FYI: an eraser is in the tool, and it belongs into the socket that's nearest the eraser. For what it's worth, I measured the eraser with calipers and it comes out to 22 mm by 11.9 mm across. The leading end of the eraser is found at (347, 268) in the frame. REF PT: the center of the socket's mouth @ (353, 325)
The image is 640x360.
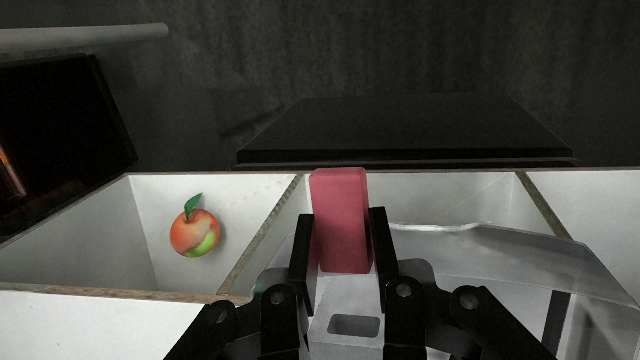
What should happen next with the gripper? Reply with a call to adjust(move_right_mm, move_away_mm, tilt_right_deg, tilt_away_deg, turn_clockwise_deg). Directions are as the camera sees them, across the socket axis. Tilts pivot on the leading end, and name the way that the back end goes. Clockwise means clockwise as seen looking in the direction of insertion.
adjust(0.3, 6.6, 0, -4, -1)
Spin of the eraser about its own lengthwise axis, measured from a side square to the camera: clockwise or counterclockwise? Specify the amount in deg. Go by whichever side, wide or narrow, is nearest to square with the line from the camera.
16° clockwise
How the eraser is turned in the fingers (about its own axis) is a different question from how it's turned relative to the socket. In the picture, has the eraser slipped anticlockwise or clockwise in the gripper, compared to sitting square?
clockwise
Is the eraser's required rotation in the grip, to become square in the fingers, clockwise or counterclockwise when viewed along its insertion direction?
Counterclockwise
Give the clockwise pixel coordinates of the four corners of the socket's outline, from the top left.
(332, 313), (381, 317), (377, 338), (325, 333)
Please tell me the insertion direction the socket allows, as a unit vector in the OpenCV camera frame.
[0.11, 0.93, 0.36]
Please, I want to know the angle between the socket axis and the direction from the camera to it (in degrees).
49
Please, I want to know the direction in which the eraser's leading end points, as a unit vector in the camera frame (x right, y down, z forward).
[0.12, 0.95, 0.29]
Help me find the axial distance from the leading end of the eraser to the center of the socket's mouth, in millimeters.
36
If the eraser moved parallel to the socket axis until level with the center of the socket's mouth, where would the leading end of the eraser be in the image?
(354, 335)
